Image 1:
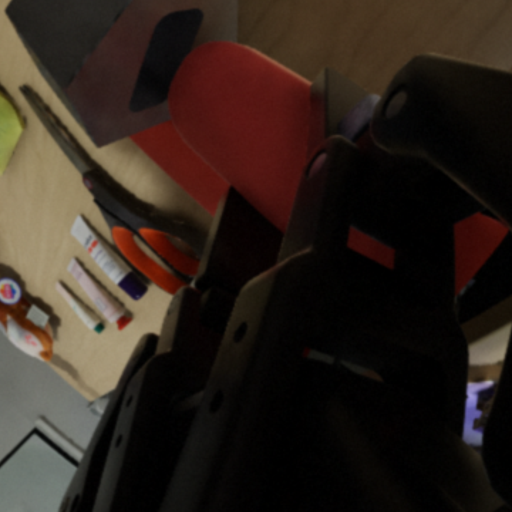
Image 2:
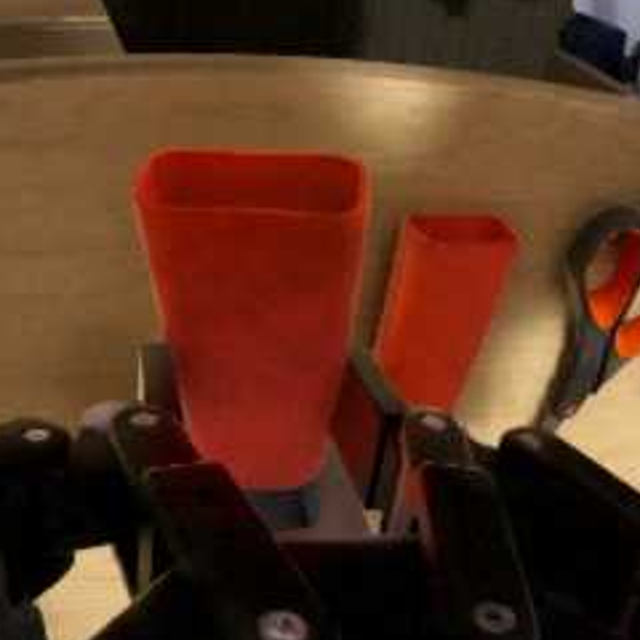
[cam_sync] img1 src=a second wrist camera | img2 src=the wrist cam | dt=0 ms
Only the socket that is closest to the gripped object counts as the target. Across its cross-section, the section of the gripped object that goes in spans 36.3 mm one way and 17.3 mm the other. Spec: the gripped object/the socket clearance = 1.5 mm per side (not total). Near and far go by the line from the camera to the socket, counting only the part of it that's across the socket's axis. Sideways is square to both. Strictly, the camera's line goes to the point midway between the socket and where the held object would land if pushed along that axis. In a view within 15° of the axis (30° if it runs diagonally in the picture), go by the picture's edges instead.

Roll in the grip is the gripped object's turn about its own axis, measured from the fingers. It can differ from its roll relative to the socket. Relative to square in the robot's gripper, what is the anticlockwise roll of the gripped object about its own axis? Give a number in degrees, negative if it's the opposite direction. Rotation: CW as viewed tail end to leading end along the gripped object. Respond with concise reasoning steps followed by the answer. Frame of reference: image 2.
Across its leading end, its midline runs from [227, 465] to [293, 472]
Square in the fingers, that would run from [227, 471] to [293, 466]
So it's rolled about 11° clockwise
So: -11
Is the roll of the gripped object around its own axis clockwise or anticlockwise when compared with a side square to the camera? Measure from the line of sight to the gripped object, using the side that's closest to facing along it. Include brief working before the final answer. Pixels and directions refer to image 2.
Across its leading end, its midline runs from [227, 465] to [293, 472]
Square to the camera, that would run from [227, 469] to [294, 468]
So it's rolled about 7° clockwise
So: clockwise
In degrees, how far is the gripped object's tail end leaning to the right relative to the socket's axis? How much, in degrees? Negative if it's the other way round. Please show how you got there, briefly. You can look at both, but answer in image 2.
Leading end at [260, 469]
50 mm back along its center line: [259, 364]
If it were straight, that would be at [280, 364]
The difference has a component of 21.1 px to the left
At about 4.23 px/mm, that's 21.1 / 4.23 = 5.0 mm
Its tail end leans asin(5.0 / 50) = 6° that way, so its leading end points to the right
So: -6
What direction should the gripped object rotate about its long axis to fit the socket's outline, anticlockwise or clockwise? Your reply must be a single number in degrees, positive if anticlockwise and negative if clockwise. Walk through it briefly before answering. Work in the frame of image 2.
Across its leading end, its midline runs from [227, 465] to [293, 472]
Matched to the socket, that would run from [228, 475] to [293, 462]
So it's rolled about 20° clockwise
So: +20
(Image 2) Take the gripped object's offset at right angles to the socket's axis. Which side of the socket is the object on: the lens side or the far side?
the far side
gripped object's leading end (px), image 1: [188, 71]
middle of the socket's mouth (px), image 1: [165, 62]
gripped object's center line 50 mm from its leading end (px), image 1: [308, 162]
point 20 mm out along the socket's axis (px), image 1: [207, 103]
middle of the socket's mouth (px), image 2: [253, 504]
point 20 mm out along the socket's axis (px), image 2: [260, 470]
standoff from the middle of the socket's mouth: 2.7 mm
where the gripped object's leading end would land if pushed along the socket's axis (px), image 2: [259, 473]
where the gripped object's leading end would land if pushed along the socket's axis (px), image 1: [182, 66]
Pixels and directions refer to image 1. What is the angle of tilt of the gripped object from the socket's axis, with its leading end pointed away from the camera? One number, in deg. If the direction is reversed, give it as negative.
+3
